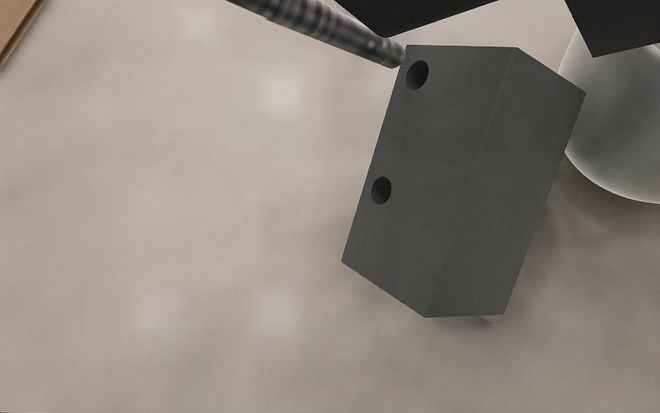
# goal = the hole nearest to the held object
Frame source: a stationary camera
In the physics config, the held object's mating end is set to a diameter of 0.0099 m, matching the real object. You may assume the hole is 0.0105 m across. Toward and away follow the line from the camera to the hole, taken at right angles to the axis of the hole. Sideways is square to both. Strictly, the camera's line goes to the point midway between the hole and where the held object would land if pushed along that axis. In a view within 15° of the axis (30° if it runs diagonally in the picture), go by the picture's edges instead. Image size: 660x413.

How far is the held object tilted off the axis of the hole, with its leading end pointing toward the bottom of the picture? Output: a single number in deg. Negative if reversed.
-1

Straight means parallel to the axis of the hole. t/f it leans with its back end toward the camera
false

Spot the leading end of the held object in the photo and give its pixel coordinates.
(397, 57)

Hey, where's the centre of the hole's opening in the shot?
(416, 75)

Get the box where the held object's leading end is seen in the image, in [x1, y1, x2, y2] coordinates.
[389, 44, 407, 69]

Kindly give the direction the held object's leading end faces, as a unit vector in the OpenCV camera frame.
[0.80, 0.13, 0.58]

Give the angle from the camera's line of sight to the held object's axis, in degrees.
52°

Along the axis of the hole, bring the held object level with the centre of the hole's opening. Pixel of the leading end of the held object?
(420, 68)

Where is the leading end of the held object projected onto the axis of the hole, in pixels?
(394, 65)
